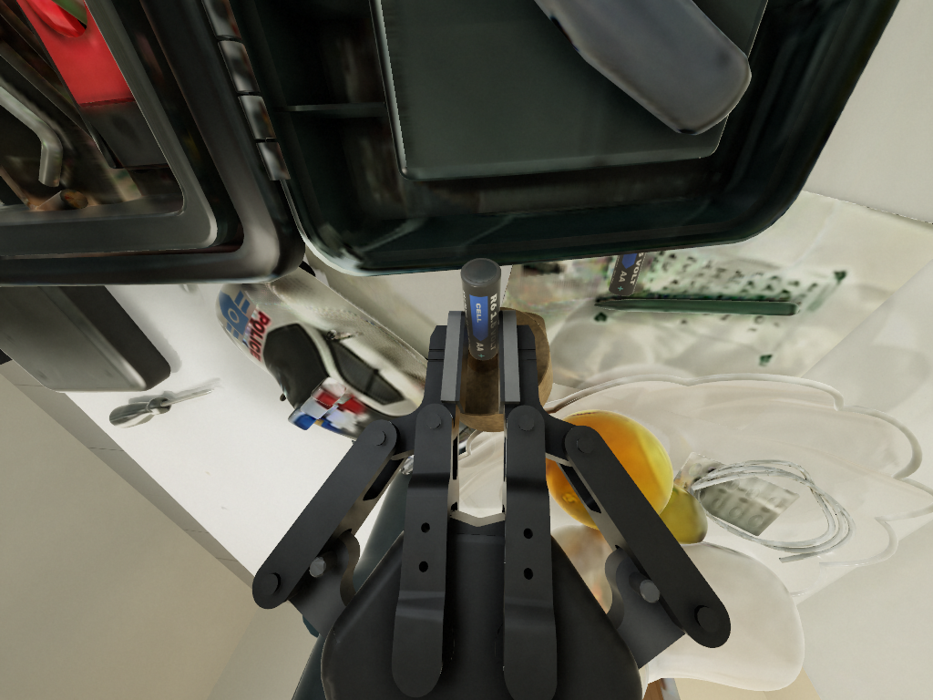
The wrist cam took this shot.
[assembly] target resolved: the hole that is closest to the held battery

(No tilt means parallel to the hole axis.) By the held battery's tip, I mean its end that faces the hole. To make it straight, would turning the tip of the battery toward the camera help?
Yes

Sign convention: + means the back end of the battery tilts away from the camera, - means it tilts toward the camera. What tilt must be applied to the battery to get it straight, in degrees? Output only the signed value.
+5.0

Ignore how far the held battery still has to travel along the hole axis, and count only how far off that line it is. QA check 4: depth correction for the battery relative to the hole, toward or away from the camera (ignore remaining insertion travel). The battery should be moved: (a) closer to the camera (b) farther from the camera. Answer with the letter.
b

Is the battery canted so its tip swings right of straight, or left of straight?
Left

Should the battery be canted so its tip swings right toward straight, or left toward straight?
Right

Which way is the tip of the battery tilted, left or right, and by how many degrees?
Left, 12.4 degrees
